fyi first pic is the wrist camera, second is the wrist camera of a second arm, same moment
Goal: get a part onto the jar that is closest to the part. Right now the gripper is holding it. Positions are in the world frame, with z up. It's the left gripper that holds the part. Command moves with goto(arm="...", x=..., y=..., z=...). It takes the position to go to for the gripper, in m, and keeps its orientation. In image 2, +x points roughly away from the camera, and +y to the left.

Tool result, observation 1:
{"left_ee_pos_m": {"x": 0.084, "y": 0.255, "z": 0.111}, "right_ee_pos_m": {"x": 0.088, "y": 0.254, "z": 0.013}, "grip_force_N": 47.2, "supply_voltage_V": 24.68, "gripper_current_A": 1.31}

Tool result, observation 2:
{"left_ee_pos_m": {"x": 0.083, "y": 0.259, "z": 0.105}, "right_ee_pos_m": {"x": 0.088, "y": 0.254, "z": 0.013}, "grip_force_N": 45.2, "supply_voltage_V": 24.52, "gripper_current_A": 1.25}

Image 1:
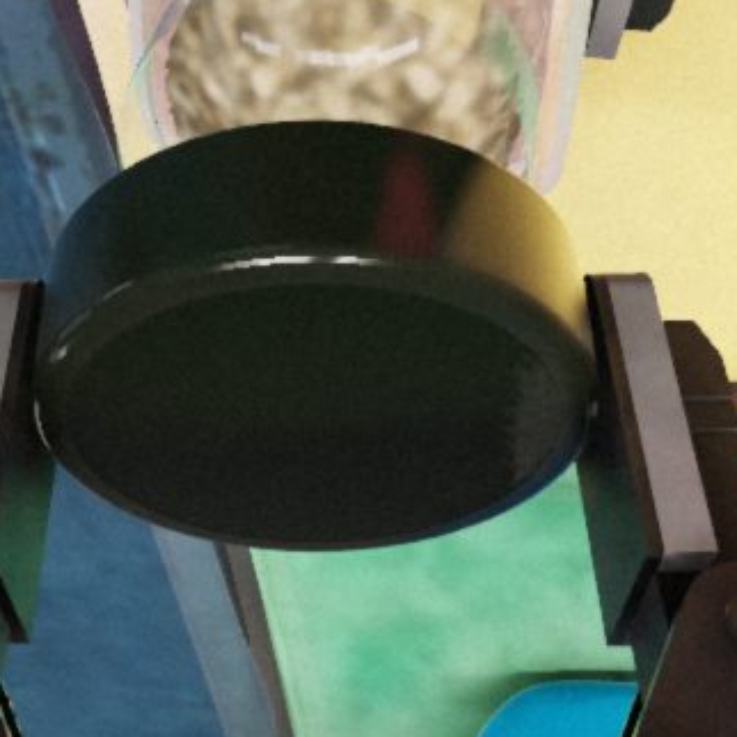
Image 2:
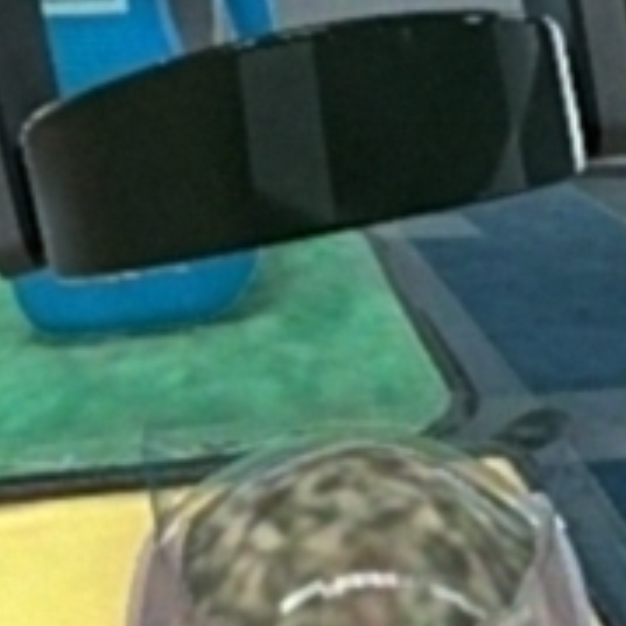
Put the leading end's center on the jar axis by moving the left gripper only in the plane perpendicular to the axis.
goto(arm="left", x=0.085, y=0.255, z=0.105)
